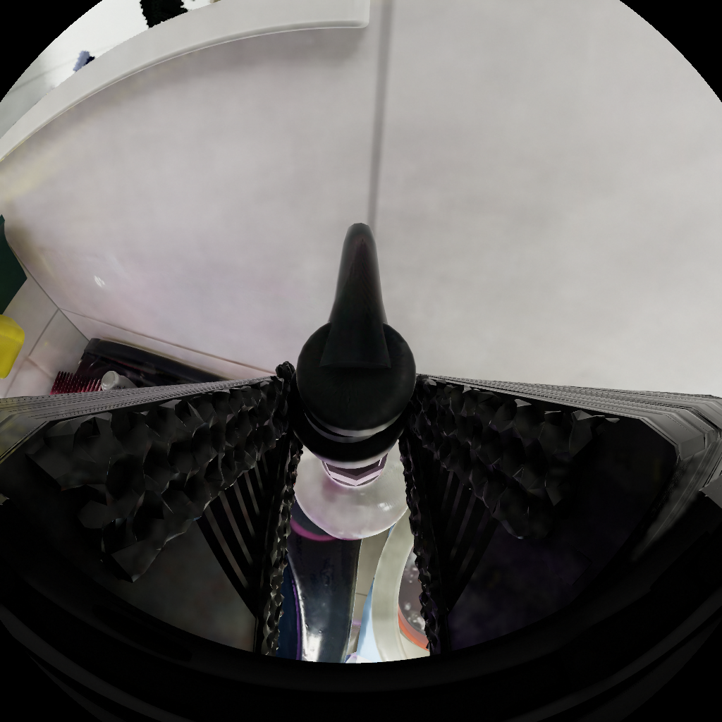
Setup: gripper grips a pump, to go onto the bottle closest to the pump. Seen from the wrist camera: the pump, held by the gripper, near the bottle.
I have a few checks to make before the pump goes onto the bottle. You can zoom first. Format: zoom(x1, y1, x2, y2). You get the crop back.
zoom(220, 270, 480, 530)
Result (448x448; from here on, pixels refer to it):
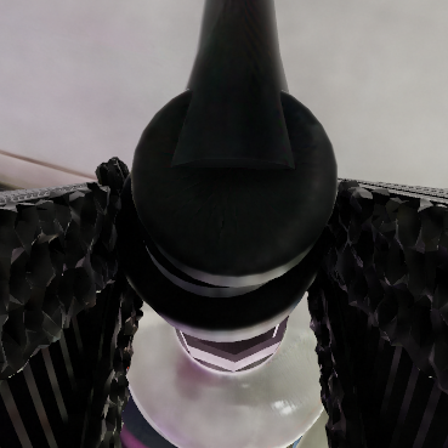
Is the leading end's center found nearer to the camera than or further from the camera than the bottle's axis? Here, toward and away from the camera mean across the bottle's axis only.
Further
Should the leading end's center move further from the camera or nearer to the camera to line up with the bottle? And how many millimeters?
Nearer, 3.2 mm
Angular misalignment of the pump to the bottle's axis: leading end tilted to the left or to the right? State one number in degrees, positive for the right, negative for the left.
1
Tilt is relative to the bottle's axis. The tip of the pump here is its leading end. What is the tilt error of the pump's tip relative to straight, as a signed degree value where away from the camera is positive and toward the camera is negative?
+8°
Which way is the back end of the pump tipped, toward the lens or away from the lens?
Toward the lens
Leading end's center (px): (223, 249)
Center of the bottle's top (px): (231, 299)
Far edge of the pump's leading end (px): (226, 163)
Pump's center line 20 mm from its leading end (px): (221, 215)
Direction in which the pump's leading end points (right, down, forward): [-0.02, 0.39, 0.92]
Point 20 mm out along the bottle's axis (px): (234, 267)
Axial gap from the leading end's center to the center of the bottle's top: 19.9 mm
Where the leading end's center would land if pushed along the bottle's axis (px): (222, 284)
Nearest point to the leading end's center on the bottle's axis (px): (234, 268)
